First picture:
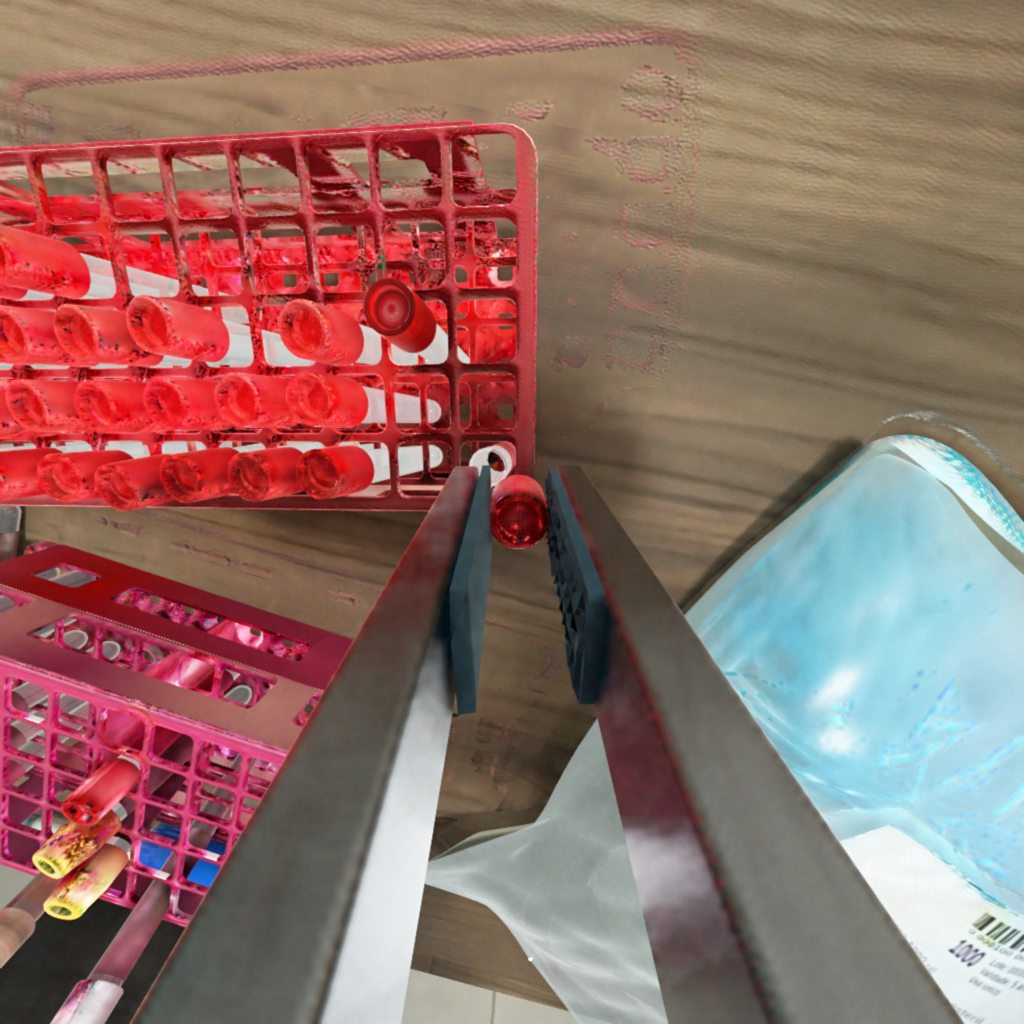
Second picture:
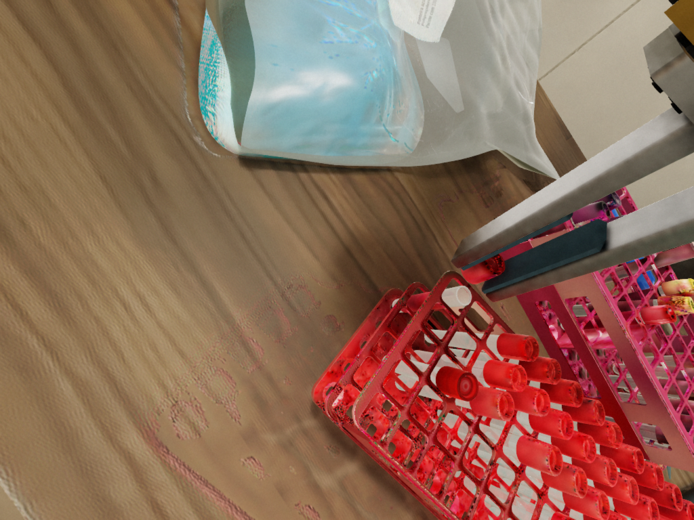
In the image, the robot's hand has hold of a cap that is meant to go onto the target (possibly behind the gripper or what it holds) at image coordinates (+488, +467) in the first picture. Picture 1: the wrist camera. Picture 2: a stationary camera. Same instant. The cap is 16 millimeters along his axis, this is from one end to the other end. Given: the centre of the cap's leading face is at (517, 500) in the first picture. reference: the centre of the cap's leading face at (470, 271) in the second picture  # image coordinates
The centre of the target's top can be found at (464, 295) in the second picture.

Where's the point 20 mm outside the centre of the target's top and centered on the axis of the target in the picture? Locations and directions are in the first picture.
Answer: (477, 475)
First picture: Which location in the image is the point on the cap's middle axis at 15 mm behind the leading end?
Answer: (518, 520)
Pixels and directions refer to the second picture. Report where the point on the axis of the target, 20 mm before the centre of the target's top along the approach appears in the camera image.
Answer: (493, 291)
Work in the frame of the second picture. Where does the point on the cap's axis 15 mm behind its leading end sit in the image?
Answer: (493, 262)
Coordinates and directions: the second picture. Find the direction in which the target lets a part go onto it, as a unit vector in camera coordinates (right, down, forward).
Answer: [-0.37, 0.22, 0.90]
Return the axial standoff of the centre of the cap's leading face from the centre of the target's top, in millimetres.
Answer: 8 mm
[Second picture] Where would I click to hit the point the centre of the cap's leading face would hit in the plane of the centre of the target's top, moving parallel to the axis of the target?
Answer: (460, 274)
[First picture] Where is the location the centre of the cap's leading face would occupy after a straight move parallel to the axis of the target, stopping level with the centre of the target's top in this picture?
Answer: (519, 495)
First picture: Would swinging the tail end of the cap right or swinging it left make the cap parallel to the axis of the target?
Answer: Left
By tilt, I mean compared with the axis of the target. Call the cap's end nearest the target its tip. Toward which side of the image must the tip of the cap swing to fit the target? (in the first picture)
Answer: Right
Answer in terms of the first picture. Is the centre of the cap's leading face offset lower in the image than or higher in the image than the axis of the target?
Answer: Lower
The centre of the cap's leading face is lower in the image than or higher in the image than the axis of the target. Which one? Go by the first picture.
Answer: Lower
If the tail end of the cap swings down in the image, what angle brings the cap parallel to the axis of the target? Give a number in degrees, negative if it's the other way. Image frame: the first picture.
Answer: -8
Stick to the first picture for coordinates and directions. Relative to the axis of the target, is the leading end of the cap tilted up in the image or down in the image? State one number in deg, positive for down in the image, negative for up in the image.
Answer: -8
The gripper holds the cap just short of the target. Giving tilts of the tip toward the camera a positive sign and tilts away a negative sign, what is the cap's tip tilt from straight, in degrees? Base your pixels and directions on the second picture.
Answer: +4°
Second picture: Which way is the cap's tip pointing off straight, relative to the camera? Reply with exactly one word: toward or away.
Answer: toward
